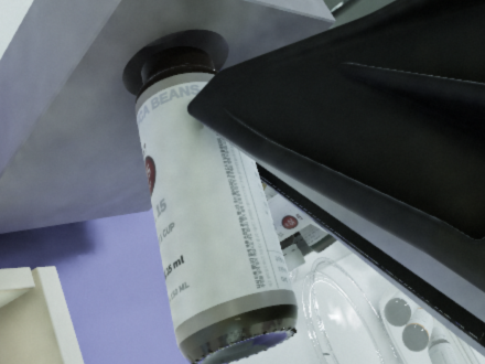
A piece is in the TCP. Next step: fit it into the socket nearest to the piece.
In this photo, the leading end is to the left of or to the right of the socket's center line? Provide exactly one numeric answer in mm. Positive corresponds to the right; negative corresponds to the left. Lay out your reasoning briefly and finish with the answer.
Leading end at (177, 69), socket at (177, 66)
Gap along the axis ≈ 2.1 mm
Pushed straight in, it lands at (175, 63)
Its miss has a component of 1.4 px to the left
Scale that way ≈ 3.9 px/mm
Offset = 1.4 / 3.9 = 0.4 mm
Final answer: -0.4
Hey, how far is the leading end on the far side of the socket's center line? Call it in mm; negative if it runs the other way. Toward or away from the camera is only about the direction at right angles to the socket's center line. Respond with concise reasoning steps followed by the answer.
Leading end at (177, 69), socket at (177, 66)
Gap along the axis ≈ 2.1 mm
Pushed straight in, it lands at (175, 63)
Its miss has a component of 3.3 px nearer to the camera
Scale that way ≈ 2.1 px/mm
Offset = 3.3 / 2.1 = 1.6 mm
Final answer: -1.6
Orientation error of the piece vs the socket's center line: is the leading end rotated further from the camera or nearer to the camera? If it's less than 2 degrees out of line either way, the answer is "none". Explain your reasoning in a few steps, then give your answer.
If it were straight, the piece would be seen about 58° from end-on
It's seen about 52° from end-on
Its tail end leans 58 - 52 = 6° nearer to the camera, so its leading end points further from the camera
Final answer: Further
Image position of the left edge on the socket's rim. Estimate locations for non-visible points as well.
(125, 87)
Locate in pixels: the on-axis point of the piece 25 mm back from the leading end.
(197, 151)
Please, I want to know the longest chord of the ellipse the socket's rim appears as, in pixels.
112
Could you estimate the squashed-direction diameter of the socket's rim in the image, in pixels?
60
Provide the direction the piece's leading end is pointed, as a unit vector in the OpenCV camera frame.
[-0.32, -0.80, 0.51]
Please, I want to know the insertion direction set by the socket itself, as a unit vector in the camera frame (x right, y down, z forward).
[-0.46, -0.80, 0.39]
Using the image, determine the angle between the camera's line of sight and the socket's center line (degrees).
57
